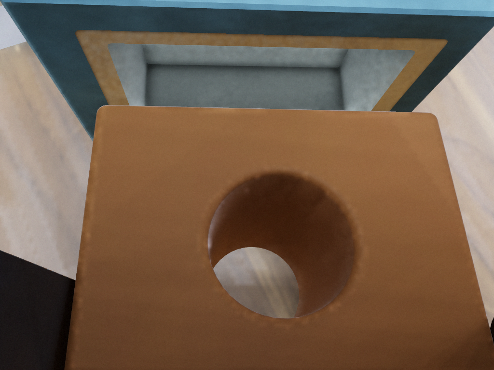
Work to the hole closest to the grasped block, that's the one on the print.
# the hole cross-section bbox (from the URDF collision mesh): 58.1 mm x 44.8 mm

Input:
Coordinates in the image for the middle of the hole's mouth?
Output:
[254, 104]
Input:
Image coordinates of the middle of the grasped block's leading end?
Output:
[258, 164]
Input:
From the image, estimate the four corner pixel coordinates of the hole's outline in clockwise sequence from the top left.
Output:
[105, 43], [417, 50], [347, 142], [143, 141]
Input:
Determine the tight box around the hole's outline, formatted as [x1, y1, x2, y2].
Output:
[105, 43, 417, 142]
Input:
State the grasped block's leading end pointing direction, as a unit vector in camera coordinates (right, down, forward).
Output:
[-0.03, -0.91, 0.41]
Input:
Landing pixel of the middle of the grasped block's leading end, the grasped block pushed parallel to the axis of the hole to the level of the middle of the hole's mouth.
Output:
[255, 77]
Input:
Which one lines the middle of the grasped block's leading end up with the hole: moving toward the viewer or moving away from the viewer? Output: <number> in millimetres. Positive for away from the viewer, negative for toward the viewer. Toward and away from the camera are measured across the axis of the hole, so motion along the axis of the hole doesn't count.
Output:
+11.9
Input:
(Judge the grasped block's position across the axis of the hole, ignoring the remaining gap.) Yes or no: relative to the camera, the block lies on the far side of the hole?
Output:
No
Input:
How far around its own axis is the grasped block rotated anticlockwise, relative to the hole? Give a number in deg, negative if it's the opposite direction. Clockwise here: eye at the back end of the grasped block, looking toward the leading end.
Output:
-1
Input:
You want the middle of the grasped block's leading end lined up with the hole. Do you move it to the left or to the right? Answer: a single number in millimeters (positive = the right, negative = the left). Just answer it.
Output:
-0.4
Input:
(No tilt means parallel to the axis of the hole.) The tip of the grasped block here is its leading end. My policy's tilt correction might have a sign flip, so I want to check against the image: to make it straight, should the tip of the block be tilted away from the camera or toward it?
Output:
The tip should be tilted toward the camera.
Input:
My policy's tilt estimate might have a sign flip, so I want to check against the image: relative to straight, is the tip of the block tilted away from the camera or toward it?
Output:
The tip is tilted away from the camera.
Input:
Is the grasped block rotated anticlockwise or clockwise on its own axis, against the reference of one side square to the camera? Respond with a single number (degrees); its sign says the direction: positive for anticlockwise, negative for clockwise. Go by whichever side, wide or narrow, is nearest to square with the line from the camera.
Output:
-8
